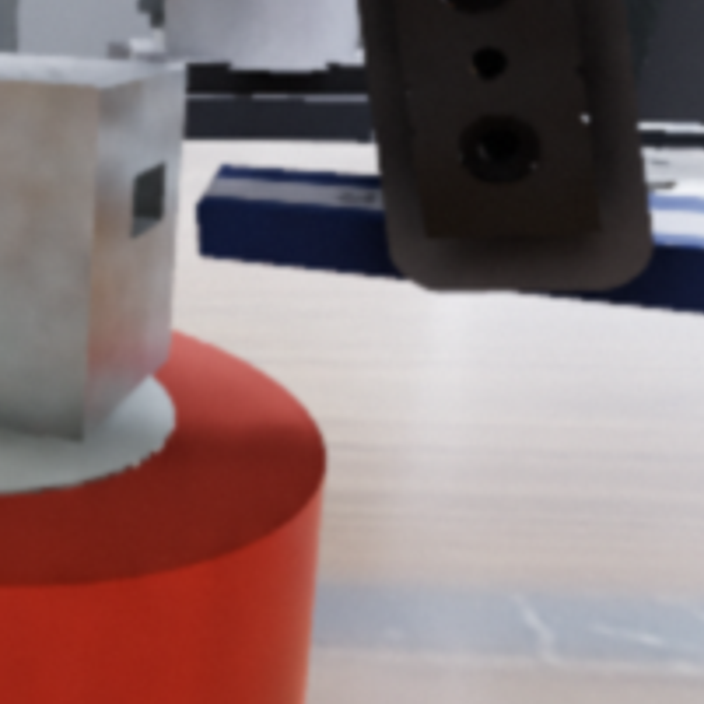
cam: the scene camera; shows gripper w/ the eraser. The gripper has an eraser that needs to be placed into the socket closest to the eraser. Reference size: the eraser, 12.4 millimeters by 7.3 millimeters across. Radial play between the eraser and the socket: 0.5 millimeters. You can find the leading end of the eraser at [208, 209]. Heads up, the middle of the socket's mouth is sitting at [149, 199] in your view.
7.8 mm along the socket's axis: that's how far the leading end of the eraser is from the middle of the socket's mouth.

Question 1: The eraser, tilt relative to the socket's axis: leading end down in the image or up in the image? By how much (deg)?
Down, 2°
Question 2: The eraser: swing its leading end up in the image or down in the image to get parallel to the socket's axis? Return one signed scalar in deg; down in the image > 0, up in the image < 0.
-2
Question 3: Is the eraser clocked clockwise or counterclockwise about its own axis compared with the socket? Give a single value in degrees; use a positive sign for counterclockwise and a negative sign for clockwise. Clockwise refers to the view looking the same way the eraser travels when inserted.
15
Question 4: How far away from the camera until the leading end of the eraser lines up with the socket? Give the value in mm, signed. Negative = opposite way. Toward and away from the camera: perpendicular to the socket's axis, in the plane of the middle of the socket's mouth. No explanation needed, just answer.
2
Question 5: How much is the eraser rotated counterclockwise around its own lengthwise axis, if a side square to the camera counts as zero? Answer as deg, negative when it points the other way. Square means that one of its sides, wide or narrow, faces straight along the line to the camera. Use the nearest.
27
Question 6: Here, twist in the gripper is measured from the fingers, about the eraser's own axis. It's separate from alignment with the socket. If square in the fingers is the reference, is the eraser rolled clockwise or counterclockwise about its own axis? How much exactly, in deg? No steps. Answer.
Counterclockwise, 17°
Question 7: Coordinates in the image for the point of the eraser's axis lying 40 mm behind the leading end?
[609, 245]
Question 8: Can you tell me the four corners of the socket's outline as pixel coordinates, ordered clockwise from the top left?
[134, 176], [166, 160], [162, 221], [130, 241]
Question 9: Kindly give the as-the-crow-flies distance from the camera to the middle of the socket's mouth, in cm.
14.5 cm
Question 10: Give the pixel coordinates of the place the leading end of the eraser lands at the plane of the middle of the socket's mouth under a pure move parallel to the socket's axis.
[145, 201]
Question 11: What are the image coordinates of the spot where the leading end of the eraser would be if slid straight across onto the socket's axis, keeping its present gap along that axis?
[212, 207]
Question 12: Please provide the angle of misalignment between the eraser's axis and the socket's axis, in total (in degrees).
2°
